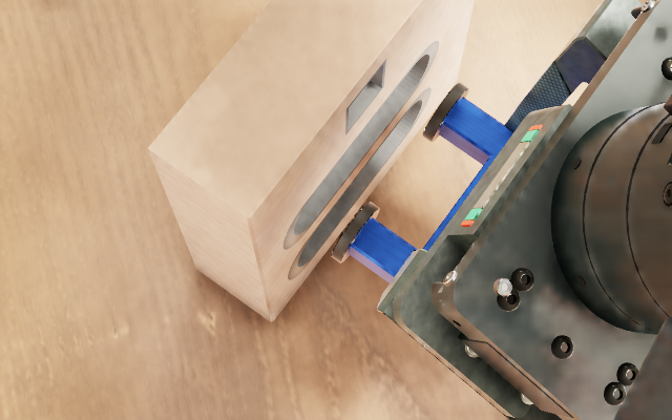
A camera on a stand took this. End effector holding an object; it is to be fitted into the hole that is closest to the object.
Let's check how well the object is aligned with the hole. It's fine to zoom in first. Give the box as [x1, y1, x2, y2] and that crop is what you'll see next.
[140, 0, 520, 380]
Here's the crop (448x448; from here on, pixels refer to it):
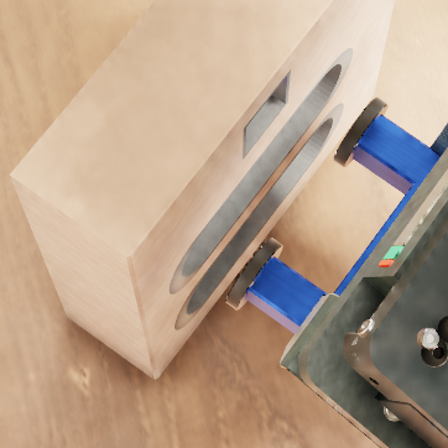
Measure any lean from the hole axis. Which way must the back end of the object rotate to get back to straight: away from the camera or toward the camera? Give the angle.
Toward the camera, 4°
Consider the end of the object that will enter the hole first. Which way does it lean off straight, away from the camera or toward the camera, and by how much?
Toward the camera, 4°
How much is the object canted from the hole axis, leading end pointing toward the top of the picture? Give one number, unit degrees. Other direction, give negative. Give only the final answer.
+1
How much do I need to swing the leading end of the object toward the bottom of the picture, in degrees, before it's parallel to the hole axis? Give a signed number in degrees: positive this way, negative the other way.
+1
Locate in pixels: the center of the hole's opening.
(263,169)
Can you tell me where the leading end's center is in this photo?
(302,197)
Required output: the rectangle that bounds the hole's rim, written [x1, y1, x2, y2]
[181, 63, 341, 276]
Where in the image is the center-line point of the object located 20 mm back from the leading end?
(361,238)
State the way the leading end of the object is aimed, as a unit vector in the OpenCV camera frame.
[-0.81, -0.57, 0.13]
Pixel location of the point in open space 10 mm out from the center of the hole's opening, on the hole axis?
(292,189)
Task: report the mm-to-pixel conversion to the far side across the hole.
0.7
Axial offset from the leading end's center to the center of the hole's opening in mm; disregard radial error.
13.7 mm
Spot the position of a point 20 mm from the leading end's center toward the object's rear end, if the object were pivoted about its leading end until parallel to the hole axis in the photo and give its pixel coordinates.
(361,237)
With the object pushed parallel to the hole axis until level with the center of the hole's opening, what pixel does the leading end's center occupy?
(263,171)
